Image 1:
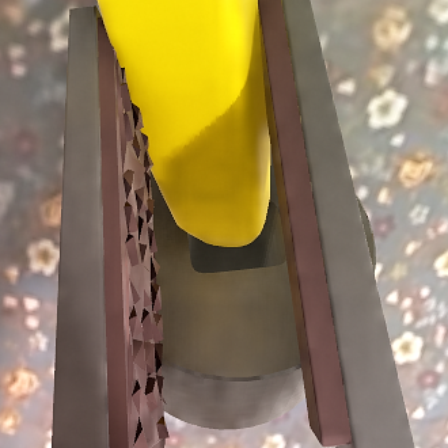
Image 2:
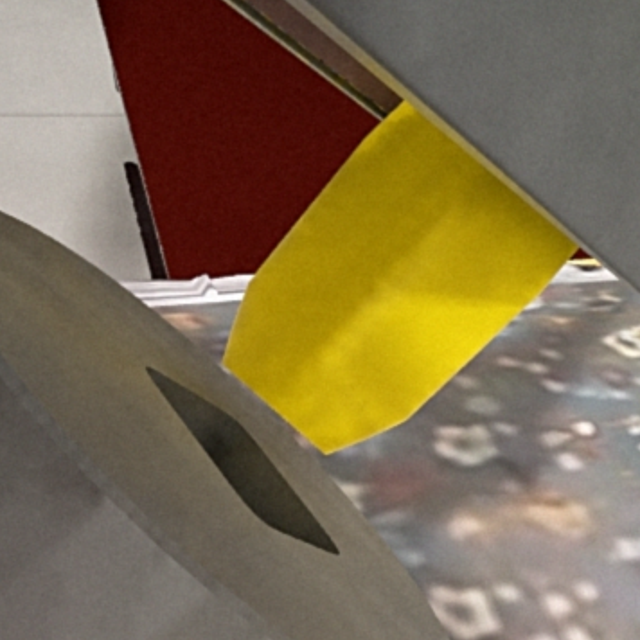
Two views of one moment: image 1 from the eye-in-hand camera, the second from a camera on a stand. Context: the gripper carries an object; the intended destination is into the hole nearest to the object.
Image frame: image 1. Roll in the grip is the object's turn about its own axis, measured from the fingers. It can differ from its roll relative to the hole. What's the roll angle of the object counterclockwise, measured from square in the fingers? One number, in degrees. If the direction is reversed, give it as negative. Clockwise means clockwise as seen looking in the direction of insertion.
-16

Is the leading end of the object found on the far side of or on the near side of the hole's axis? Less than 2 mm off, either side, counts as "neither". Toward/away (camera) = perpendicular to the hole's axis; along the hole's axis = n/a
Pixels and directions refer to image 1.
neither

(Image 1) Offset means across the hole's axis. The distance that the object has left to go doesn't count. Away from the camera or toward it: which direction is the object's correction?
Away from the camera.

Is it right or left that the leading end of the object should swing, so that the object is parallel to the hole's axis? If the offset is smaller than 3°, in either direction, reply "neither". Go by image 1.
Left

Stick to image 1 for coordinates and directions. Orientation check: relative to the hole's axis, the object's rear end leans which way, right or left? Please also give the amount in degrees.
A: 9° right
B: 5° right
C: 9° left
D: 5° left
C

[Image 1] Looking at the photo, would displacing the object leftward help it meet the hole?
No

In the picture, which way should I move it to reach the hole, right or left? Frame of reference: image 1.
right

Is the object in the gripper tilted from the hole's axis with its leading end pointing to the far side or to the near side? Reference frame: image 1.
Near side

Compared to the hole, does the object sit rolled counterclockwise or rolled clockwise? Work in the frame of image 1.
Clockwise

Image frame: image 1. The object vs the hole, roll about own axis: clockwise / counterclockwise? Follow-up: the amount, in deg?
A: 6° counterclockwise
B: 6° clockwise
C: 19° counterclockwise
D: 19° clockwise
D
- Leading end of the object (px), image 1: [227, 225]
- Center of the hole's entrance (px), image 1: [236, 235]
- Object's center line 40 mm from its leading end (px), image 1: [196, 68]
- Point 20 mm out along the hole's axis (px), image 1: [242, 179]
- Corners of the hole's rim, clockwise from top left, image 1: [184, 207], [275, 199], [290, 264], [192, 275]
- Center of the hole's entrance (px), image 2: [247, 464]
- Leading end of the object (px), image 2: [273, 409]
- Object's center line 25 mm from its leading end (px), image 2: [459, 210]
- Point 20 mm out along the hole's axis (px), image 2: [411, 312]
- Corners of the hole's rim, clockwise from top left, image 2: [134, 357], [238, 419], [348, 560], [258, 523]
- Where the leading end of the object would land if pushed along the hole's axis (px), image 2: [232, 447]
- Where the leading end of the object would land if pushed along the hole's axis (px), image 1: [226, 237]
